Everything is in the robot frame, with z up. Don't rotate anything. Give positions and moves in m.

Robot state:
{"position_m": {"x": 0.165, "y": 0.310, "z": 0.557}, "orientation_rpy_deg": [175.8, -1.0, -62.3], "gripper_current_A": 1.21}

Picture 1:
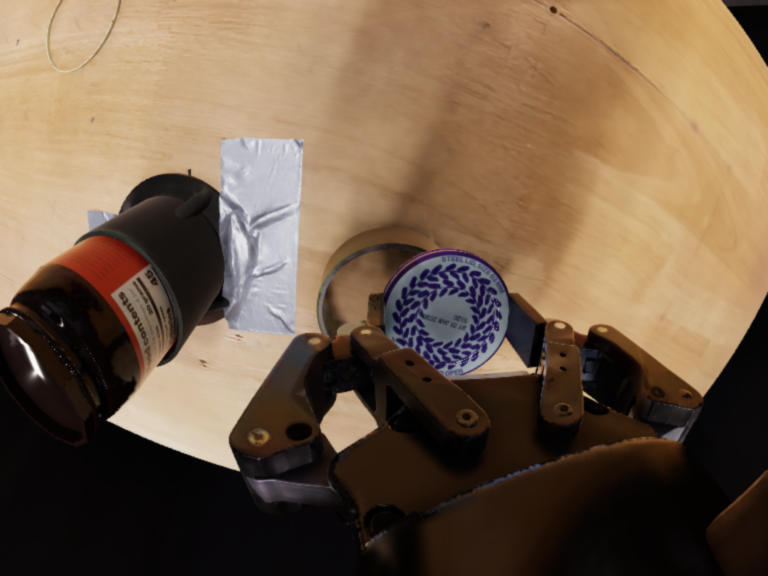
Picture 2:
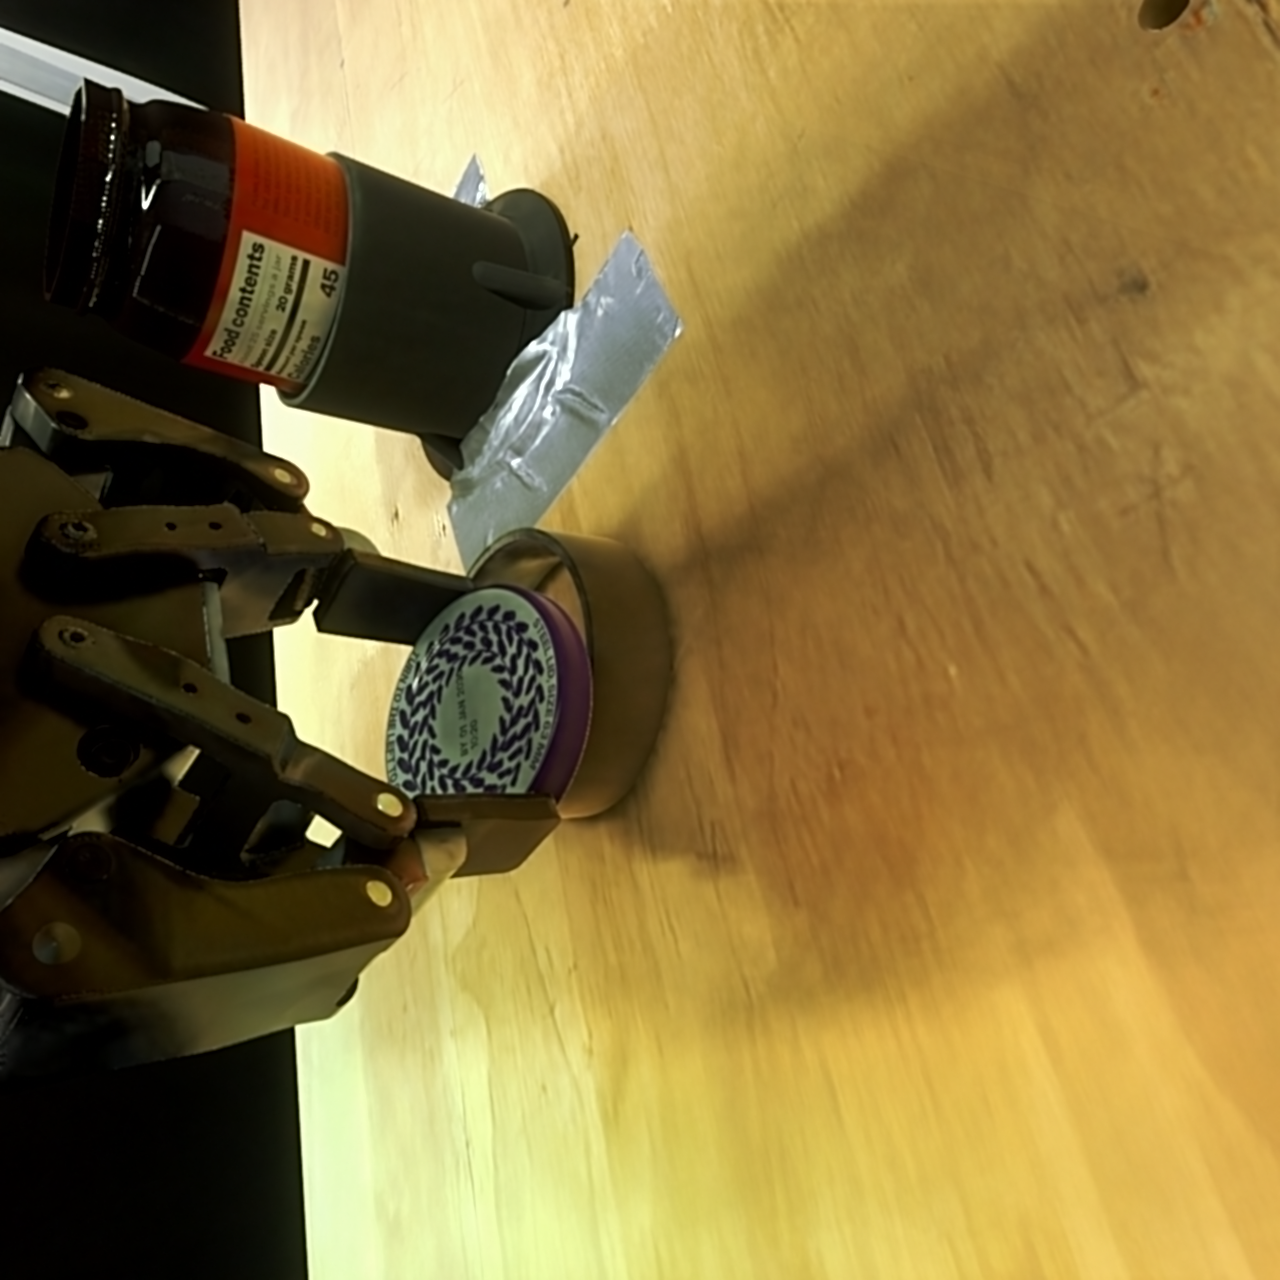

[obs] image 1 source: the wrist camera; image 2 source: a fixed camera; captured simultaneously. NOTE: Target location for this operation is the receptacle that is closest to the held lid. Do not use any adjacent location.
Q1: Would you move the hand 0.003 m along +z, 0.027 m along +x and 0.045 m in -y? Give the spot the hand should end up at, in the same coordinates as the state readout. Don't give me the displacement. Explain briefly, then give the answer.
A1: Now at {"x": 0.165, "y": 0.310, "z": 0.557}
Move by {"x": 0.027, "y": -0.045, "z": 0.003}
x: 0.165 + 0.027 = 0.192
y: 0.310 - 0.045 = 0.265
z: 0.557 + 0.003 = 0.560
Answer: {"x": 0.192, "y": 0.265, "z": 0.560}
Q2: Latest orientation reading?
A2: [175.8, -1.0, -62.3]
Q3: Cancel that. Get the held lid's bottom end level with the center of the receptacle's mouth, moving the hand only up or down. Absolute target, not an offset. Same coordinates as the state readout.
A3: {"x": 0.165, "y": 0.310, "z": 0.539}
